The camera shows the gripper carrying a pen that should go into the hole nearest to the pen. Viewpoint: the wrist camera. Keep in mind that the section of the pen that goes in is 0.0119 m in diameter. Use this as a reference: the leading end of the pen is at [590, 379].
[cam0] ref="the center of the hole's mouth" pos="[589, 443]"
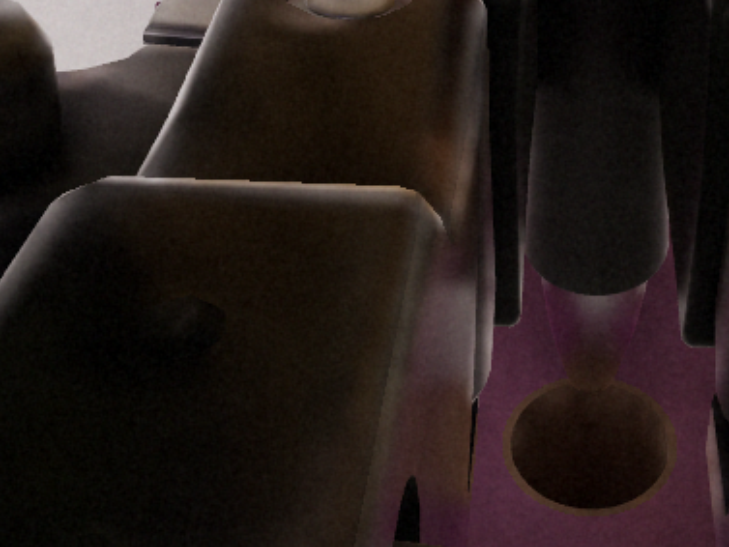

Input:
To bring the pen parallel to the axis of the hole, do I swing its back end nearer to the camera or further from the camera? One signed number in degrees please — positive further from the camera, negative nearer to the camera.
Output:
0
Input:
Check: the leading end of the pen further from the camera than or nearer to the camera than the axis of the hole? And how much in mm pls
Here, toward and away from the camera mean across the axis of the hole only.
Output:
further, 4 mm
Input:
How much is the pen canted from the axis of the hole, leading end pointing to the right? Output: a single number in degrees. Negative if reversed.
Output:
0
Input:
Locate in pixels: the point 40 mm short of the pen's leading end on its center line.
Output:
[603, 20]
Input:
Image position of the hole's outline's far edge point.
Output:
[592, 382]
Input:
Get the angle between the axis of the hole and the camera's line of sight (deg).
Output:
38°
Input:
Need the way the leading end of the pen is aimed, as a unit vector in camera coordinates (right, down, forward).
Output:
[-0.01, 0.76, 0.65]
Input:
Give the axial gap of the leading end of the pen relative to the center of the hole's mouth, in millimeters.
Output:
4 mm
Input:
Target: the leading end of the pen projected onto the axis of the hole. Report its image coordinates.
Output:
[591, 412]
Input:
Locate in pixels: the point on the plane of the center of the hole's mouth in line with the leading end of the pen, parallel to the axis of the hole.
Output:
[589, 410]
